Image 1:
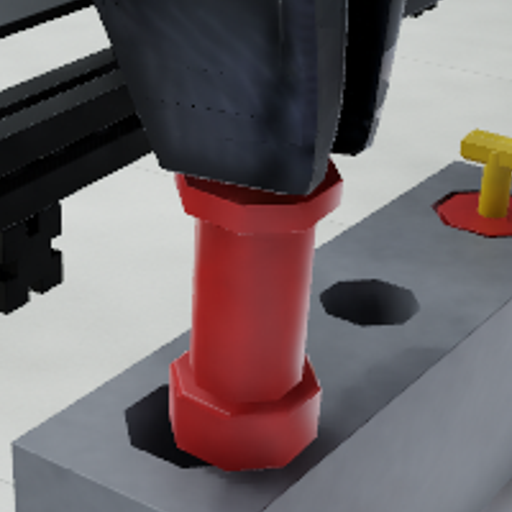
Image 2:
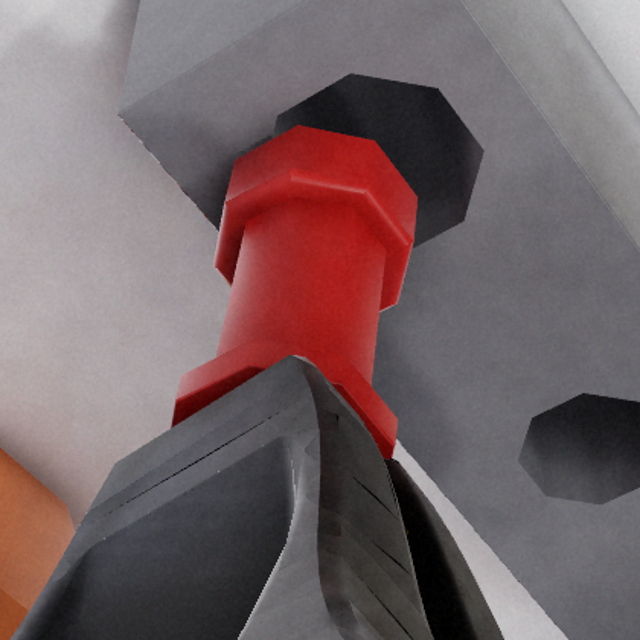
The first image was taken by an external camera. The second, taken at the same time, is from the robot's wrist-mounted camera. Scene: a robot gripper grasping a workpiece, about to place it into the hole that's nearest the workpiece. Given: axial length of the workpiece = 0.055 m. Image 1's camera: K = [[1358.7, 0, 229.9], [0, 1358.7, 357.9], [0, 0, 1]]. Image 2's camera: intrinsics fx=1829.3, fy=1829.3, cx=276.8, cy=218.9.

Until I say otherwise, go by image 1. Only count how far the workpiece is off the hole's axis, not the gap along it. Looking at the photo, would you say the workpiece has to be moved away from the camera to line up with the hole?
Yes

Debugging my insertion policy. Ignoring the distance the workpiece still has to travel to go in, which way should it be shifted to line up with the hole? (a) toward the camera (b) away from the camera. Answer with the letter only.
b

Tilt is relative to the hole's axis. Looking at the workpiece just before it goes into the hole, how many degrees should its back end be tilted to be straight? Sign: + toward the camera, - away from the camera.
-4.7°

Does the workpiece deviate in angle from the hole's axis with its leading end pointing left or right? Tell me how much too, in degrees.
1.0° left
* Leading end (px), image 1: [241, 430]
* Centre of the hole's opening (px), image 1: [204, 422]
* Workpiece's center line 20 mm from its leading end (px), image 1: [249, 306]
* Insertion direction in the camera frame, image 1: [-0.03, 0.86, 0.50]
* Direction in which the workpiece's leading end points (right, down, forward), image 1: [-0.05, 0.82, 0.57]
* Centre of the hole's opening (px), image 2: [372, 169]
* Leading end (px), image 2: [320, 204]
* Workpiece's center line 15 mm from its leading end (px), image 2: [306, 288]
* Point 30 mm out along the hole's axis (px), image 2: [376, 351]
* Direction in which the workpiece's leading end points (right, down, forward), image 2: [0.11, -0.55, 0.83]
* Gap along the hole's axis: 1.3 mm
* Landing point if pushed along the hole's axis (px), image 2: [320, 197]
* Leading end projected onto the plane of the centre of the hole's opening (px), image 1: [241, 438]

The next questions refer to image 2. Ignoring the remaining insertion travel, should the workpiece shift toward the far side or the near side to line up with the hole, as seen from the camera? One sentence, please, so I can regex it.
It should shift toward the near side.
